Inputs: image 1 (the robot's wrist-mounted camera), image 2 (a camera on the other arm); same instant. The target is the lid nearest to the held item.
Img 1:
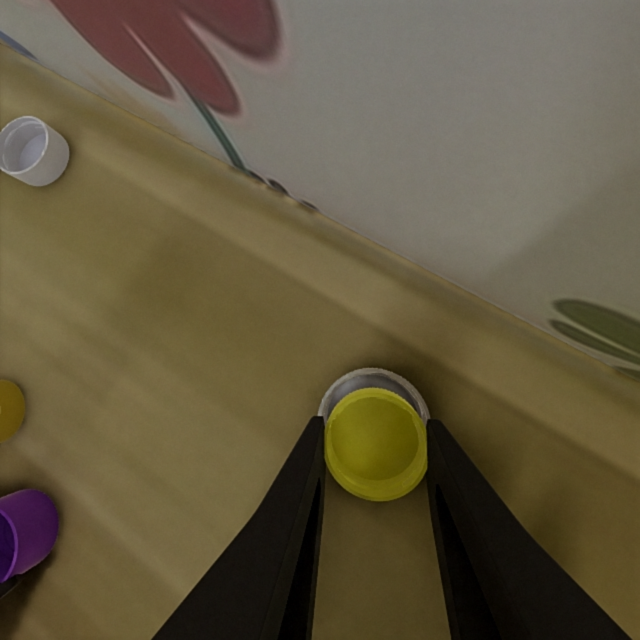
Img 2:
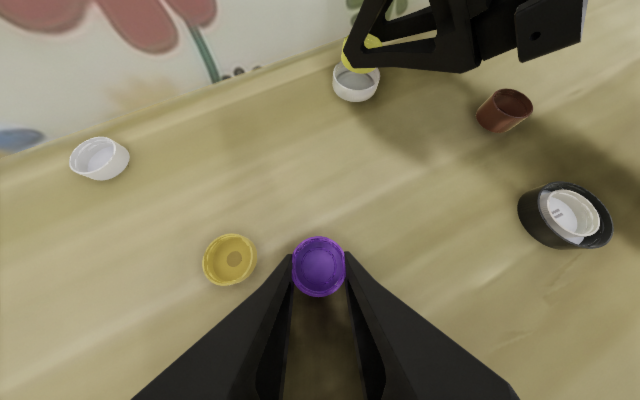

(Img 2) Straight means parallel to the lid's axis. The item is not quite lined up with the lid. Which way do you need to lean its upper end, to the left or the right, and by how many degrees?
To the left, 3°
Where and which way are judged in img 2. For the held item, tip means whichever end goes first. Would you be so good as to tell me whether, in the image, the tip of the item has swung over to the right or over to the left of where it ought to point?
It has swung 3° over to the left.
